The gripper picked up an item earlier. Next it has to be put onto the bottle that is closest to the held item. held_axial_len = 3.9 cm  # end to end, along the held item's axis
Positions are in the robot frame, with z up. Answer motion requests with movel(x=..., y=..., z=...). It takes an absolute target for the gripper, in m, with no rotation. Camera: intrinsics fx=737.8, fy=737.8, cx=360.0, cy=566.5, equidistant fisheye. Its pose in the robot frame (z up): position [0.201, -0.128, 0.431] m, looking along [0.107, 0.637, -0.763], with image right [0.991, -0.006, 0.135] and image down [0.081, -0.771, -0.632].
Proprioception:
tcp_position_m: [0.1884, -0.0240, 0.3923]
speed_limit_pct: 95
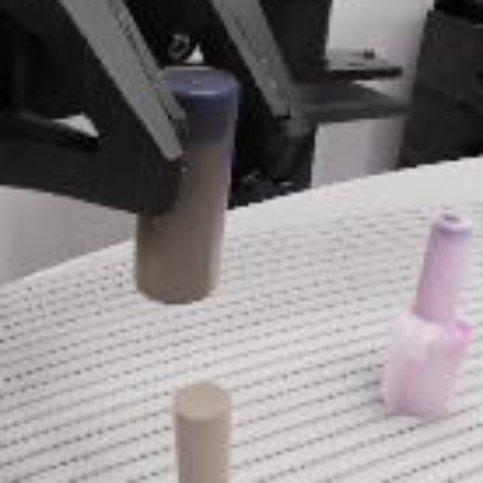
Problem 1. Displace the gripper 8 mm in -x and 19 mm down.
movel(x=0.1804, y=-0.0240, z=0.3733)
